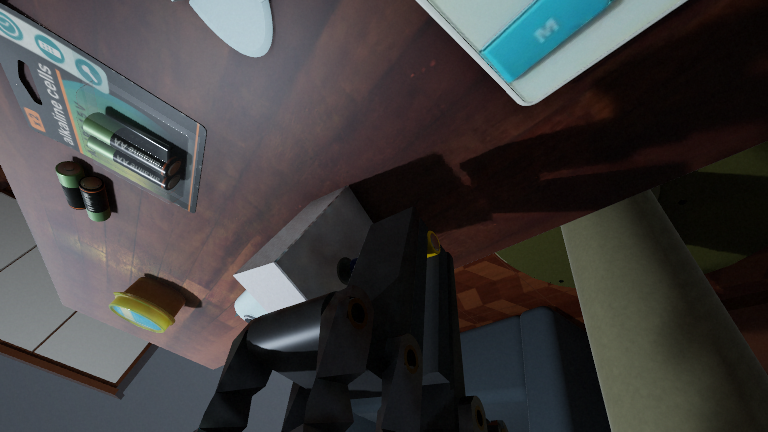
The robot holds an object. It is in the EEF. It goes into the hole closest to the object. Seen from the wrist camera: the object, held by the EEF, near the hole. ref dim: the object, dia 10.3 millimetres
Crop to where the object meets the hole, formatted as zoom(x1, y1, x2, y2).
zoom(280, 220, 380, 320)
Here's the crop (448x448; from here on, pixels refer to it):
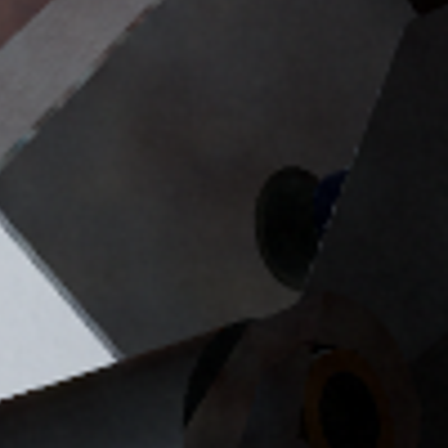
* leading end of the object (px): (332, 223)
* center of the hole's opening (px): (300, 228)
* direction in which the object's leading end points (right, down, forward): [-0.81, 0.35, 0.48]
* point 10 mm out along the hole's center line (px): (366, 213)
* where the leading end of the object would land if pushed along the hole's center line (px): (286, 233)

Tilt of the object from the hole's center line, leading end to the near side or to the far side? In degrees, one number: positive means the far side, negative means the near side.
-4

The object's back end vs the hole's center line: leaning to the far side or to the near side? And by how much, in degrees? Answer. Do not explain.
far side, 4 deg

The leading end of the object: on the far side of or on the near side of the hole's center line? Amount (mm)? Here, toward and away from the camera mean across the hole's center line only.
near side, 2.3 mm
